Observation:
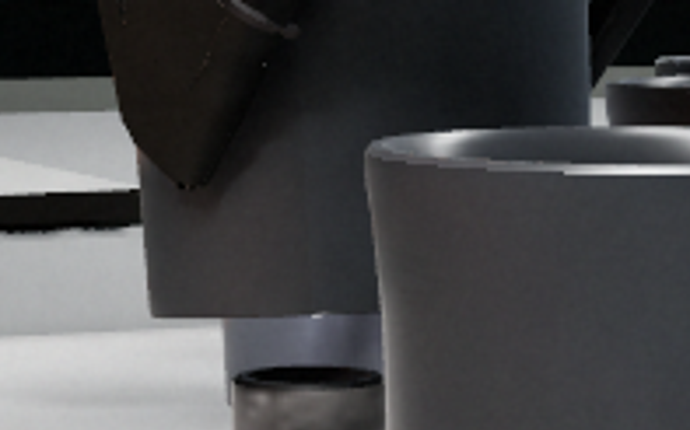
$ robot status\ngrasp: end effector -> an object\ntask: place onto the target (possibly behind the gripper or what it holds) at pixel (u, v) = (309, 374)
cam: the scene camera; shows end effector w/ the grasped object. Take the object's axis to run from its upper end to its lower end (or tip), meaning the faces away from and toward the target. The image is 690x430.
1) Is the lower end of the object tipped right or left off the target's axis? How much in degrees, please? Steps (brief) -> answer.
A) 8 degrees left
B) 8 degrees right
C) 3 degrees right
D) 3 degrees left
Lower end at (374, 305)
30 mm back along its center line: (360, 49)
If it were straight, that would be at (372, 48)
The difference has a component of 11.8 px left
At about 8.64 px/mm, that's 11.8 / 8.64 = 1.4 mm
Its upper end leans asin(1.4 / 30) = 3° that way, so its lower end points right
So: C
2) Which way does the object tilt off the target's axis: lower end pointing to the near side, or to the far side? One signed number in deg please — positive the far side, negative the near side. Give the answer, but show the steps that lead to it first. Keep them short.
If it were straight, the object would be seen about 83° from end-on
It's seen about 88° from end-on
Its upper end leans 88 - 83 = 5° to the far side, so its lower end points to the near side
So: -5
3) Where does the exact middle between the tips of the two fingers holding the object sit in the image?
(297, 115)
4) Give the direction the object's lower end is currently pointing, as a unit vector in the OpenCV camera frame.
[0.05, 0.99, 0.11]
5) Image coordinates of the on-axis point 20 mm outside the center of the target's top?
(307, 201)
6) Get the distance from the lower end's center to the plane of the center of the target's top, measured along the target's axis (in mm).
7.1
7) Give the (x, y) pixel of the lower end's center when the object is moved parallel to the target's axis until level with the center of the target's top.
(375, 365)
